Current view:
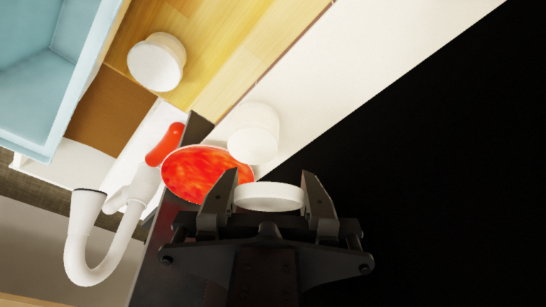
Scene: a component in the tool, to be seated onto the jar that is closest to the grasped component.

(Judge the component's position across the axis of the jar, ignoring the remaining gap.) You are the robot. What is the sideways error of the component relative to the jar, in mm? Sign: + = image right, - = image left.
+14.2 mm
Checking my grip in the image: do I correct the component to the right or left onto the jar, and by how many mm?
Left, 14.2 mm
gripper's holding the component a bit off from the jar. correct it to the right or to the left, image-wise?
to the left
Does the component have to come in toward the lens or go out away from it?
out
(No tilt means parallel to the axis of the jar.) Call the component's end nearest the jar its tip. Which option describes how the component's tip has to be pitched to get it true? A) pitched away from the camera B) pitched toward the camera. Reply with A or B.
A
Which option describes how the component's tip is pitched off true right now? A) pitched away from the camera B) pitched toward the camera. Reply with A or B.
B
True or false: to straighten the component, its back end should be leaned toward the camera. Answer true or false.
true
